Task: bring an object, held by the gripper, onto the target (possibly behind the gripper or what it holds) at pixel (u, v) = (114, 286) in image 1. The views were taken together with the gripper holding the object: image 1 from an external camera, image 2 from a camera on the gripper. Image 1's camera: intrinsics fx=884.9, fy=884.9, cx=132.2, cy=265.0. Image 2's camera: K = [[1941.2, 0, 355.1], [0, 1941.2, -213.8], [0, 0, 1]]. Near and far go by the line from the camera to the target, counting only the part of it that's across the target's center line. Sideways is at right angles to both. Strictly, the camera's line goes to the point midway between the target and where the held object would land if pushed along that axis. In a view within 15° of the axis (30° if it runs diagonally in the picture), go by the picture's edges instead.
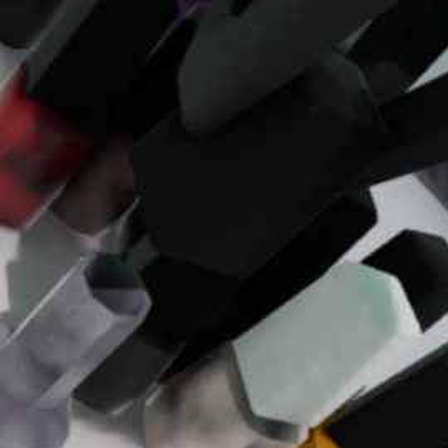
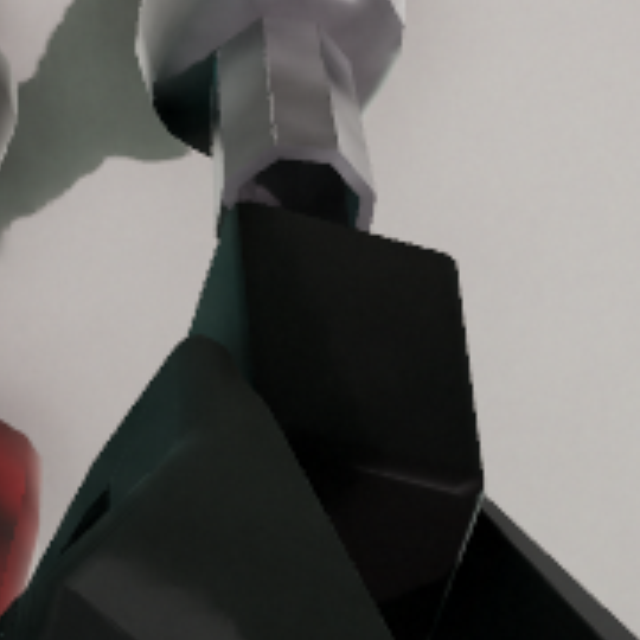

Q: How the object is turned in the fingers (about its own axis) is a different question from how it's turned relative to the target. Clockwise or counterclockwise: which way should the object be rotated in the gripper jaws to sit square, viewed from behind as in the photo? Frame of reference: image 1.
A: Clockwise
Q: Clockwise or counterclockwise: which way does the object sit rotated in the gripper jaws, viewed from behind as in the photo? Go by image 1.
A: Counterclockwise
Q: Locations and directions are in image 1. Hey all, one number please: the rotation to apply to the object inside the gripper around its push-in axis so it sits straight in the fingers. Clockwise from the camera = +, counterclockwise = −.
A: 15°
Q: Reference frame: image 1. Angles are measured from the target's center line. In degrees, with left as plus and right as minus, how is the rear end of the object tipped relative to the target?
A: -4°
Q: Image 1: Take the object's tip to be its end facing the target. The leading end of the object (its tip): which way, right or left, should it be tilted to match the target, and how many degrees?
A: Right, 4°
